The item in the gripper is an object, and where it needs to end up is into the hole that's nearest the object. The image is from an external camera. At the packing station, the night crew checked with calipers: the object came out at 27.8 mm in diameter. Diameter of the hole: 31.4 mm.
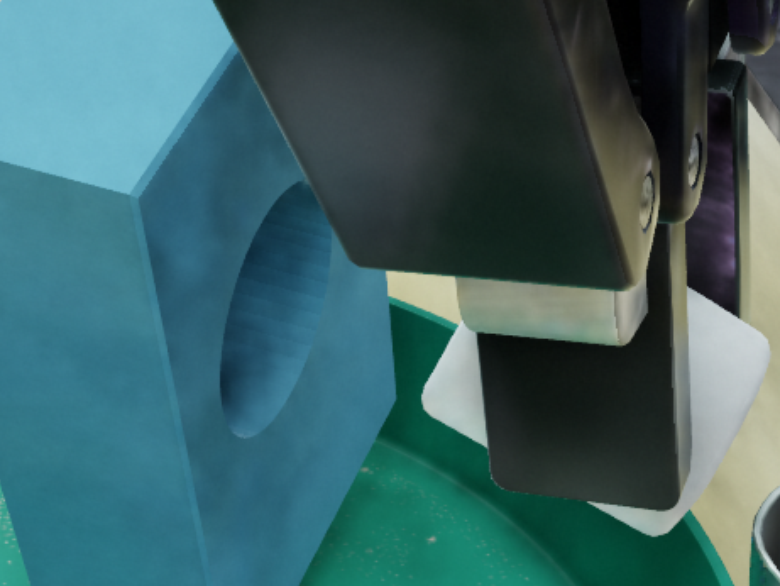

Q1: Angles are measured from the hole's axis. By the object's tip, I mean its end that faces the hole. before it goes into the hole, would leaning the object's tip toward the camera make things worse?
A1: yes
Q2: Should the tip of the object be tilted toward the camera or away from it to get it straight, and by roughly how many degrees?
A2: Away from the camera, 16°
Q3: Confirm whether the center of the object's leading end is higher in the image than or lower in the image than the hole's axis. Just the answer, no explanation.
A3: higher
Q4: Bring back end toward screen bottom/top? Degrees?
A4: Toward screen top, 15°
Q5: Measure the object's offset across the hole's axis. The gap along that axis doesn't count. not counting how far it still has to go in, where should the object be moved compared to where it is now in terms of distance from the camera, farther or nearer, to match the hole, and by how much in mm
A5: farther, 4.4 mm
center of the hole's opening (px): (278, 309)
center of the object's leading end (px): (474, 300)
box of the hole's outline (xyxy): [220, 179, 331, 436]
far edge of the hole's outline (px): (320, 319)
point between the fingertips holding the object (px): (632, 410)
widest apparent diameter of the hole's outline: 265 px
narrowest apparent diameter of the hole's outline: 90 px
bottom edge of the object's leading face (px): (413, 404)
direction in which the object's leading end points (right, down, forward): [-0.86, -0.50, -0.06]
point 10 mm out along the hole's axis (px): (355, 330)
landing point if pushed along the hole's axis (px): (280, 249)
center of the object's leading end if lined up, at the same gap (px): (468, 361)
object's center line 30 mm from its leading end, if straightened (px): (725, 366)
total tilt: 22 degrees
